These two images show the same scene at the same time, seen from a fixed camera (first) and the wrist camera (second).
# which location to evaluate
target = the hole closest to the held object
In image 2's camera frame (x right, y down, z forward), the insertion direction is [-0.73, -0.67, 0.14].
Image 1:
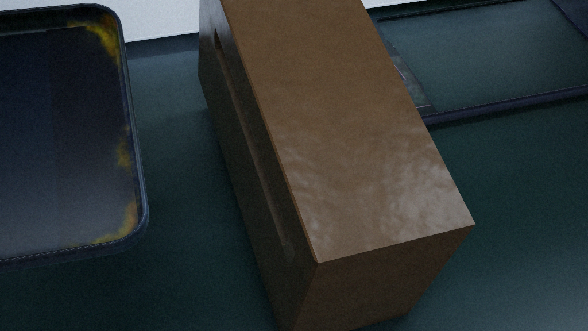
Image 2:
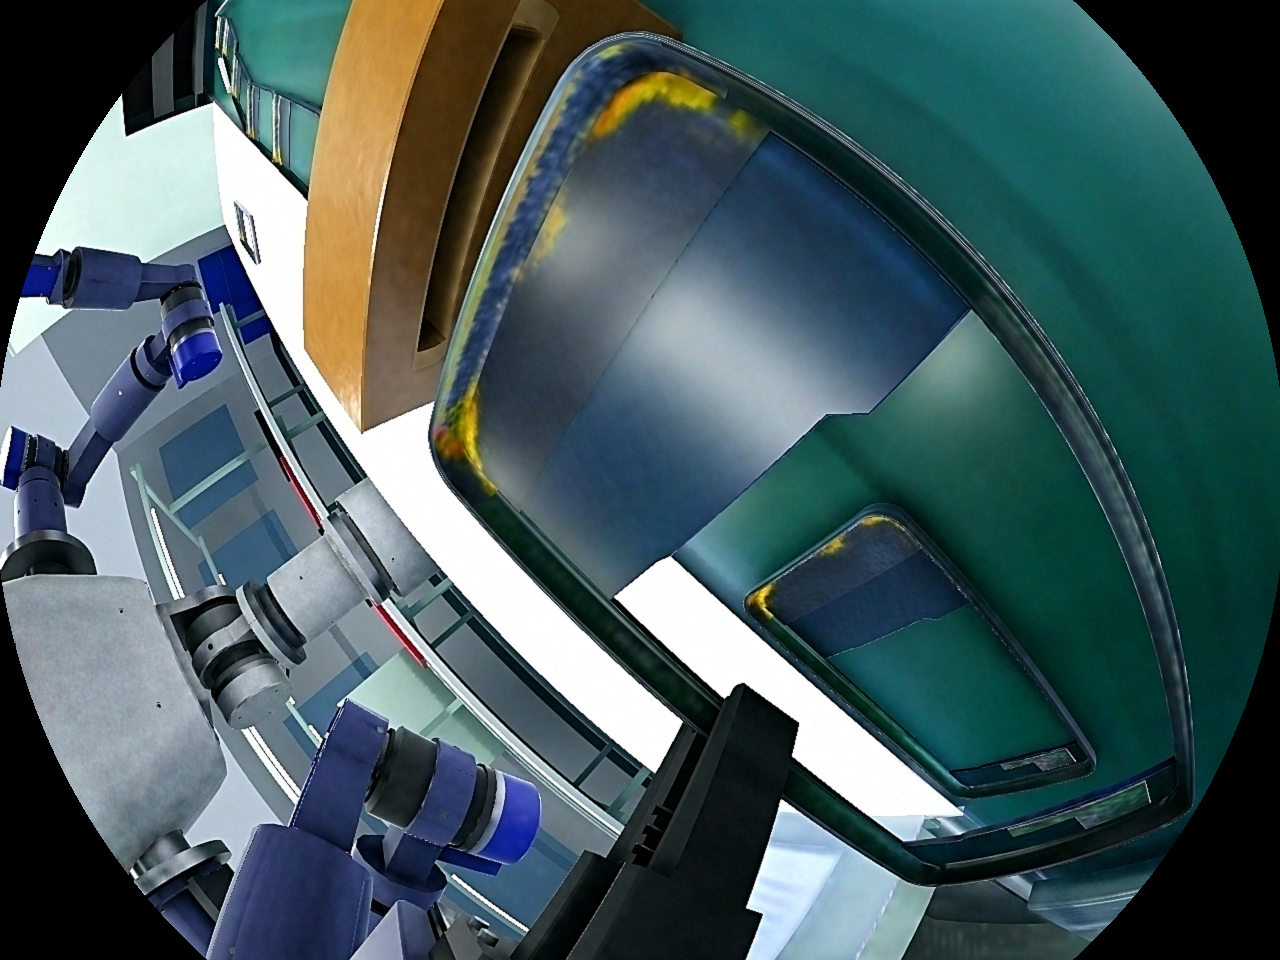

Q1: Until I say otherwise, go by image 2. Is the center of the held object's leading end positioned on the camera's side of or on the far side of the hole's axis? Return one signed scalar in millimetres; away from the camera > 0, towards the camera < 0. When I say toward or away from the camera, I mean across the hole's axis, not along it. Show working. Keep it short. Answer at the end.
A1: Image 2: leading end at (486, 281), hole at (465, 202)
Image 1: leading end at (135, 113), hole at (246, 129)
Let g be the gap along the axis, d the offset away from image 2's camera, and s the offset downward in image 2
s ≈ 8.6 mm
In image 2 it looks 9.3 mm out along the axis: 0.67 g + 0.75 d - 0.05 s = 9.3
In image 1 it looks 28.2 mm out along the axis: 0.98 g + 0.22 d + 0.01 s = 28.2
Solving: g = 32.2 mm, d = -15.8 mm
=> -15.8

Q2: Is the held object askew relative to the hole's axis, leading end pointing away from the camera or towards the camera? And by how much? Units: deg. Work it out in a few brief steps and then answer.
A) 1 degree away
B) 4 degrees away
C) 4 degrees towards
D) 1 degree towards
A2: Leading end at (486, 281)
50 mm back along its center line: (756, 537)
If it were straight, that would be at (772, 528)
The difference has a component of 4.8 px away from the camera
At about 1.5 px/mm, that's 4.8 / 1.5 = 3.2 mm
Its tail end leans asin(3.2 / 50) = 4° that way, so its leading end points towards the camera
=> C

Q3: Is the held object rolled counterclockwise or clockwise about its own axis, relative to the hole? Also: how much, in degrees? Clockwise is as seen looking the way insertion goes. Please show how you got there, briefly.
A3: Across its leading end, its midline runs from (439, 434) to (596, 53)
Matched to the hole, that would run from (441, 433) to (593, 52)
So it's rolled about 1° clockwise
=> 1 degree clockwise

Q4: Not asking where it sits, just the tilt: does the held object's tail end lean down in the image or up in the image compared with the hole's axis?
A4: Down
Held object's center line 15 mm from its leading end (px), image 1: (77, 121)
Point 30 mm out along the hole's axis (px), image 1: (147, 148)
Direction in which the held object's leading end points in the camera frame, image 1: [0.97, -0.15, 0.21]
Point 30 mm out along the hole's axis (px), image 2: (559, 266)
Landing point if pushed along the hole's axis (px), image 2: (388, 204)
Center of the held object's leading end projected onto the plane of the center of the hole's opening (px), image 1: (252, 93)

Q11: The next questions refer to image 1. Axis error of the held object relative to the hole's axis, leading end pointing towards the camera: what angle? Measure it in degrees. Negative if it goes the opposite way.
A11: +4

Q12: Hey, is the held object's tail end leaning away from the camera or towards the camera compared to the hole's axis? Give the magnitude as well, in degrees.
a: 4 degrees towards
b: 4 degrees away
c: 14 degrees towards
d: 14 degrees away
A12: b
